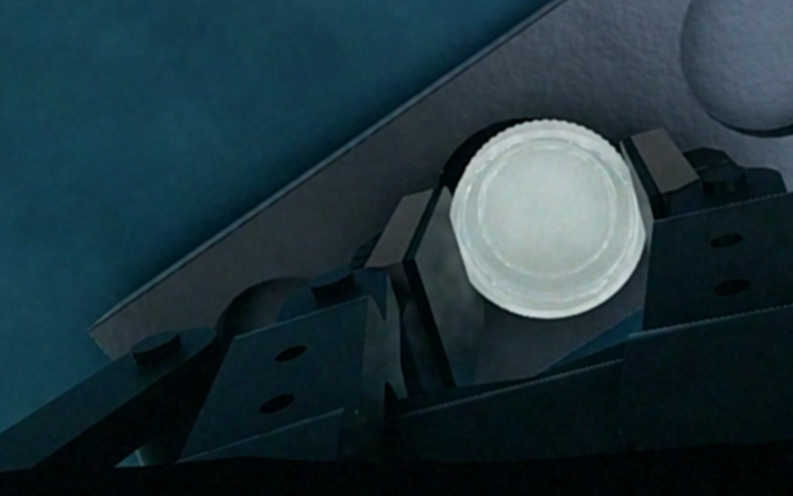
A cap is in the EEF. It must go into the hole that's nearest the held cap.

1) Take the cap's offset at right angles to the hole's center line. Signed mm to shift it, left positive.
3.3 mm
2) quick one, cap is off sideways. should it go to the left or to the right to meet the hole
to the left
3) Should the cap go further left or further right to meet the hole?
left
